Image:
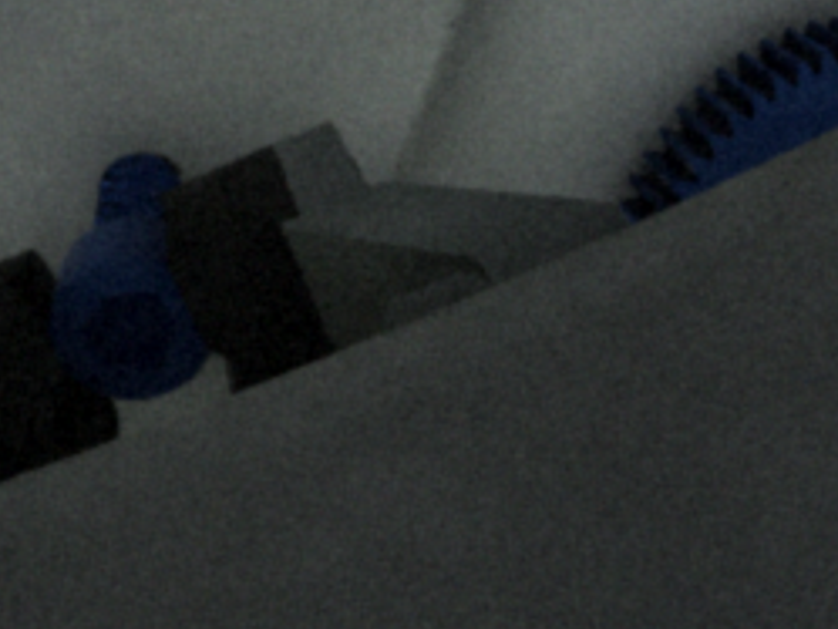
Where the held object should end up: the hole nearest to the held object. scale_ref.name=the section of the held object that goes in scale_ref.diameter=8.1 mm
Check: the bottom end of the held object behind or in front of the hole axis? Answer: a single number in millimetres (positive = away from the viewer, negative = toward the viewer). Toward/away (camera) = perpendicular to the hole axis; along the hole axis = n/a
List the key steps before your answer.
Leading end at [141, 189], hole at [144, 197]
Gap along the axis ≈ 0.3 mm
Pushed straight in, it lands at [141, 188]
Its miss has a component of 8.1 px toward the viewer
Scale that way ≈ 9.49 px/mm
Offset = 8.1 / 9.49 = 0.9 mm
So: -0.9
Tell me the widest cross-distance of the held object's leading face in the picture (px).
85
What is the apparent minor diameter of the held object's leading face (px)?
77
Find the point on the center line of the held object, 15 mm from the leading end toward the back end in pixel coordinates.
[136, 257]
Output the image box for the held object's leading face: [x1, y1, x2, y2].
[99, 150, 183, 228]
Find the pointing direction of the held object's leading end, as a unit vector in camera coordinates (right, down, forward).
[0.02, -0.36, 0.93]
